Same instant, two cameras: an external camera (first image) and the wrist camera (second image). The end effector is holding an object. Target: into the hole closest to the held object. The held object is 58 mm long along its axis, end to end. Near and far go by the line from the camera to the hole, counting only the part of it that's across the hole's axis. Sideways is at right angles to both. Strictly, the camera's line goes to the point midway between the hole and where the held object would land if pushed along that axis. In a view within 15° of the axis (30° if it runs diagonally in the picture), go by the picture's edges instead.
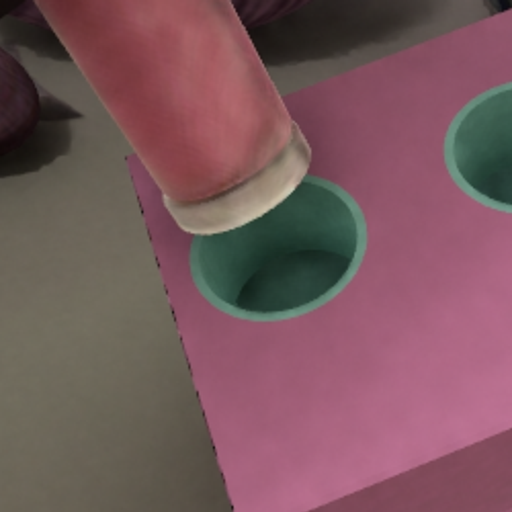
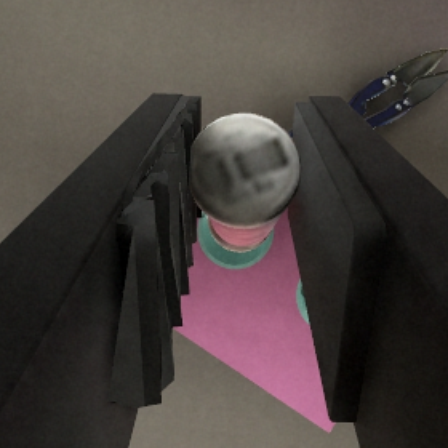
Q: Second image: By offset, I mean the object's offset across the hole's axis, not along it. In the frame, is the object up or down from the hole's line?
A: It's up from the line in the frame.
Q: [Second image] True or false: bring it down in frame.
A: True
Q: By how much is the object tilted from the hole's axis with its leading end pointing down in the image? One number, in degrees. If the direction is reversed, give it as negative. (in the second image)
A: 22
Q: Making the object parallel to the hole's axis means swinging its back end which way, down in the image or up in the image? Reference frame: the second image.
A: Down
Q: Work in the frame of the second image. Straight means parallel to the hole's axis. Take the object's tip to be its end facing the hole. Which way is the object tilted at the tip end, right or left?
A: Left
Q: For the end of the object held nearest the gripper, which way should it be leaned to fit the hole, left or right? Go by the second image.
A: left
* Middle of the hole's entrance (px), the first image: [277, 243]
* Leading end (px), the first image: [244, 187]
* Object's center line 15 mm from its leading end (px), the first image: [185, 88]
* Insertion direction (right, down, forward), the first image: [0.15, 0.48, 0.87]
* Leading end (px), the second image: [241, 217]
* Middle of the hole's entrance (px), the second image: [235, 230]
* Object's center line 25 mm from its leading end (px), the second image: [242, 201]
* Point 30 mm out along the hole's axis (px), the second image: [226, 261]
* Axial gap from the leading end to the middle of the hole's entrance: 6 mm
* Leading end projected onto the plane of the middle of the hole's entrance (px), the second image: [242, 212]
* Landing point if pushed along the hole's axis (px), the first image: [257, 216]
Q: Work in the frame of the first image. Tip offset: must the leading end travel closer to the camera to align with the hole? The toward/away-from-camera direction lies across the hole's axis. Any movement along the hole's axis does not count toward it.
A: Yes
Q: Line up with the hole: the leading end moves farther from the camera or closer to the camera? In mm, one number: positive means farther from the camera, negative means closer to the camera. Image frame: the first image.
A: -6
